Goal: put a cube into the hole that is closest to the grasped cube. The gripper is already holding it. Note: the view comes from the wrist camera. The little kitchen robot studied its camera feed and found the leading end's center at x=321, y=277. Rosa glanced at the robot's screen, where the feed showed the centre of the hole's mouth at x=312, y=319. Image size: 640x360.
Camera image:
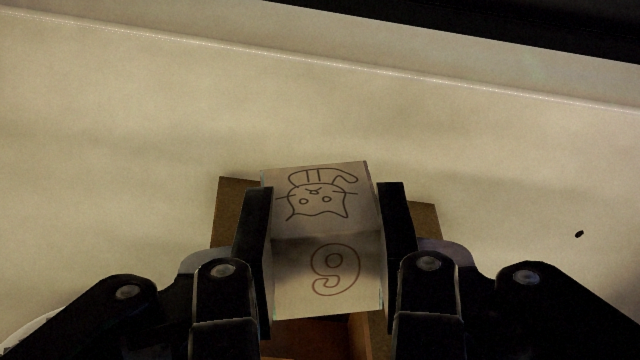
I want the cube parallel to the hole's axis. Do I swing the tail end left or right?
right
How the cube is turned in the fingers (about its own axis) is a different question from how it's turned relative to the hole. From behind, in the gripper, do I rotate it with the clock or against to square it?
with
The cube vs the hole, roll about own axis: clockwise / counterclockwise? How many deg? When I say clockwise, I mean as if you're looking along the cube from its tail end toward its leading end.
4 degrees counterclockwise
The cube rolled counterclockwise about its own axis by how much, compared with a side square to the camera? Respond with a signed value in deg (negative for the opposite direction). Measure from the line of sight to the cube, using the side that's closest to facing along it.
5
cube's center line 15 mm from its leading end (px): x=320, y=238
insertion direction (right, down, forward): [-0.19, 0.78, 0.60]
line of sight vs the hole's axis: 42 degrees
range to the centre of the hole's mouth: 21.3 cm
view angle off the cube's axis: 45 degrees
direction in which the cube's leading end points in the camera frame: [0.03, 0.80, 0.60]
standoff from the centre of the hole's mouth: 1.77 cm
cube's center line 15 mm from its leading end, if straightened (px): x=332, y=239
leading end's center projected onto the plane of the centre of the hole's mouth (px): x=310, y=318
